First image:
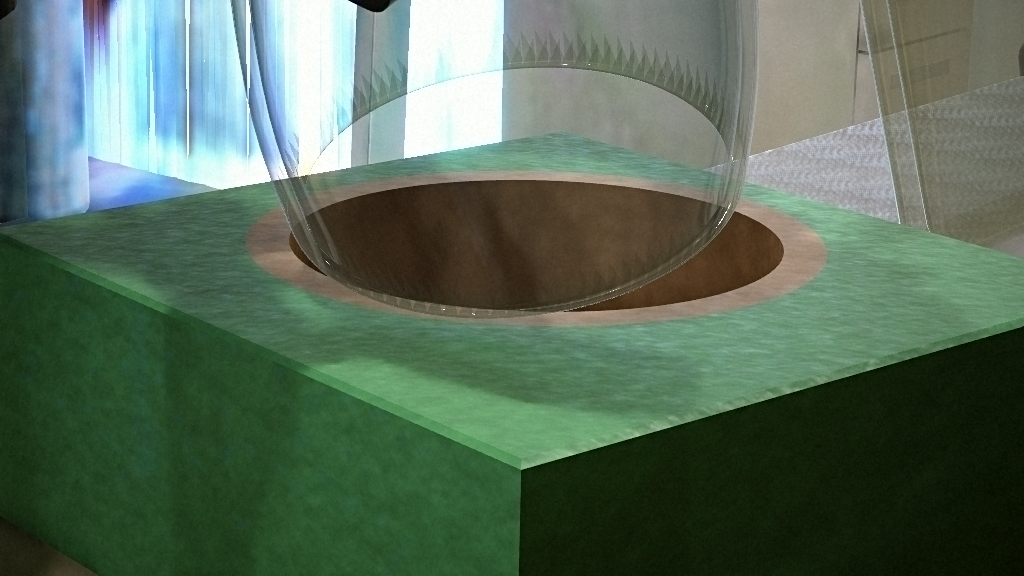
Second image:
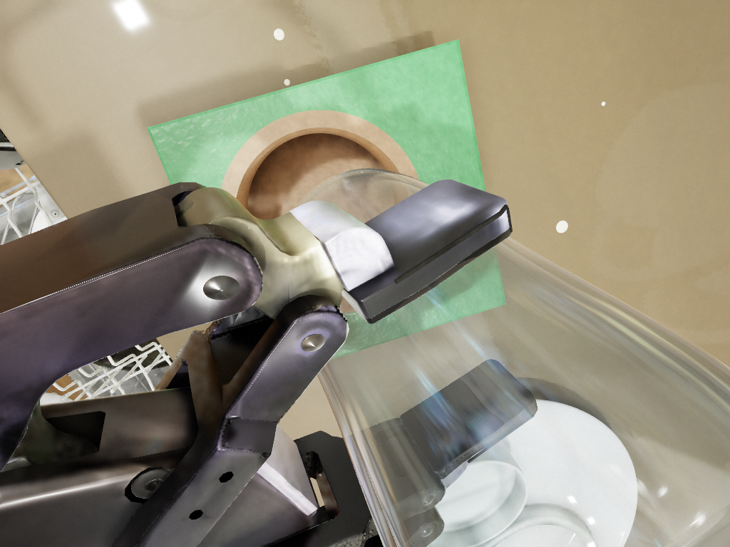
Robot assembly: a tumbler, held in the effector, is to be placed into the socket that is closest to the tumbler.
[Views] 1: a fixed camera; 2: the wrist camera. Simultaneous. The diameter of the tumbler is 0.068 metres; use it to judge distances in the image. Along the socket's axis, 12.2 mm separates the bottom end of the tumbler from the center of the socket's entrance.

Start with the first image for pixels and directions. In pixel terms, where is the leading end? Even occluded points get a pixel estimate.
(515, 182)

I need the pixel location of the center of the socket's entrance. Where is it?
(536, 239)

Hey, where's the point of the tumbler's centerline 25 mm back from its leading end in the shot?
(497, 24)

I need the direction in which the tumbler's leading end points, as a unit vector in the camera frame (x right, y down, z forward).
[0.09, 0.80, 0.59]

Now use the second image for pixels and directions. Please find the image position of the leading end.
(359, 248)

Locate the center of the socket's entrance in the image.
(325, 220)

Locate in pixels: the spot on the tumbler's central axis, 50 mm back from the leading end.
(423, 323)

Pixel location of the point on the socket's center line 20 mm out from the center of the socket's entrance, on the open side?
(327, 228)

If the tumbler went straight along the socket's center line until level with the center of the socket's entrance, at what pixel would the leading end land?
(355, 242)

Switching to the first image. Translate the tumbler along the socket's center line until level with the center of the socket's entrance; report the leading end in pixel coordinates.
(513, 267)

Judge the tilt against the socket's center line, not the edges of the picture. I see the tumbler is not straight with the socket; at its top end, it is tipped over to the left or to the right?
It is tipped to the left.

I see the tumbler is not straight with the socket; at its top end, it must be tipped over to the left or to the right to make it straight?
It must be tipped to the right.

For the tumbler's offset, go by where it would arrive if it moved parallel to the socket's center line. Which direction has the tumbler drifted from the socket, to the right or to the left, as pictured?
It has drifted to the left.

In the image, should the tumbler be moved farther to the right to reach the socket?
Yes

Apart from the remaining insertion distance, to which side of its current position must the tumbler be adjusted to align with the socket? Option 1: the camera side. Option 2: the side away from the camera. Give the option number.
2

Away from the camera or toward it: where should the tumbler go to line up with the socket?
Away from it

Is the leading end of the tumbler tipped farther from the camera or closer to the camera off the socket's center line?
farther

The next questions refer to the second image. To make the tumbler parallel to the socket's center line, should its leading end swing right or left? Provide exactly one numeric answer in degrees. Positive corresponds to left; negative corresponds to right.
-15

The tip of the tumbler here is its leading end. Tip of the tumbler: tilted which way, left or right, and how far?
15° to the left
